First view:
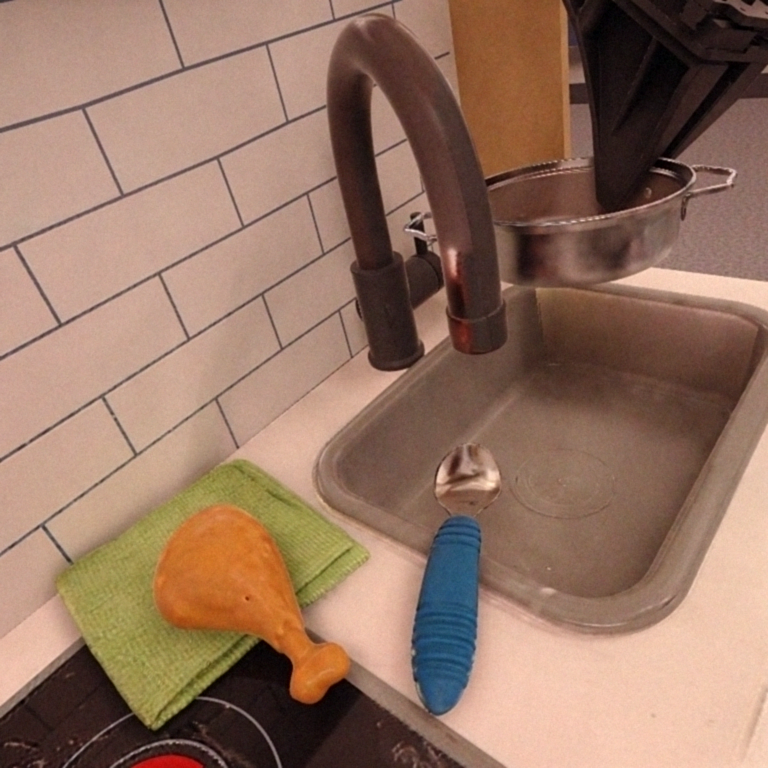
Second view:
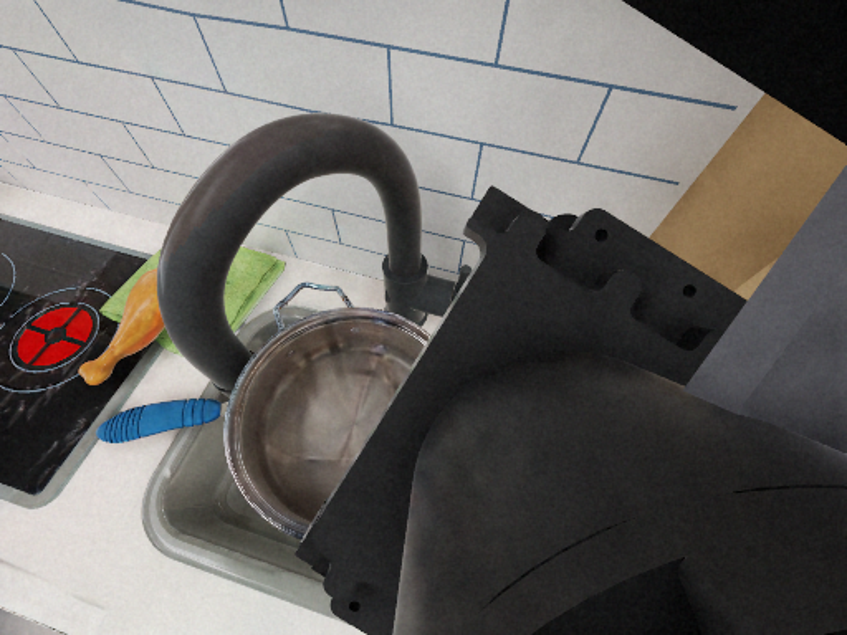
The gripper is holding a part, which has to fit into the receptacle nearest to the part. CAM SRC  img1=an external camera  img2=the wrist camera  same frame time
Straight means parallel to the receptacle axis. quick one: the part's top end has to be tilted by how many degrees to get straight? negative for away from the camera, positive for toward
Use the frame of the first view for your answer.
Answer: +5°
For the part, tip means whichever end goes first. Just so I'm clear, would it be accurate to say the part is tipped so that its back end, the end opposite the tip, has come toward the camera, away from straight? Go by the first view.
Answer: No
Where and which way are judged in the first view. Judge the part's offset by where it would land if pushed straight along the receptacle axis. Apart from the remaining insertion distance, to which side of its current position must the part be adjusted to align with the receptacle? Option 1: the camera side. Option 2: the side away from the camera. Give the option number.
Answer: 1
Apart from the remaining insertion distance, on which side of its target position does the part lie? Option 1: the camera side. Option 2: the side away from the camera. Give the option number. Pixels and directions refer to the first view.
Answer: 2
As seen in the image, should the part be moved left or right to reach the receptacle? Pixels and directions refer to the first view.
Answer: Left
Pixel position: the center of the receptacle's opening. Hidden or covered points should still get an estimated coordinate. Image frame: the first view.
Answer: [558, 391]
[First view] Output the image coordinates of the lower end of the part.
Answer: [569, 253]
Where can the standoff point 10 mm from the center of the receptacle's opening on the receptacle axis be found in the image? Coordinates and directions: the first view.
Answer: [557, 376]
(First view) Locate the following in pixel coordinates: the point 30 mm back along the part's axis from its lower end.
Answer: [567, 188]
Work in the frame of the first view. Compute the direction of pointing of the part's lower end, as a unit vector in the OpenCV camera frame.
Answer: [0.18, 0.85, 0.50]
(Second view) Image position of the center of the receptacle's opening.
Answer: [358, 443]
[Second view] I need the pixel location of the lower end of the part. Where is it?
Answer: [354, 425]
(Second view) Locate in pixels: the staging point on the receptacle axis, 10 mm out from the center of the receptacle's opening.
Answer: [356, 440]
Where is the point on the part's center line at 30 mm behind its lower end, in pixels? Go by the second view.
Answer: [351, 406]
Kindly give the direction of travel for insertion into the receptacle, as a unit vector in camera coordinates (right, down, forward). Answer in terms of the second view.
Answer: [-0.03, 0.50, 0.86]
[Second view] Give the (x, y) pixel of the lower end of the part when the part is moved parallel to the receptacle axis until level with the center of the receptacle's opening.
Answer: [369, 453]
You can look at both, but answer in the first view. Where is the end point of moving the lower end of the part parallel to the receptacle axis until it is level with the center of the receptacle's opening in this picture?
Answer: [573, 383]
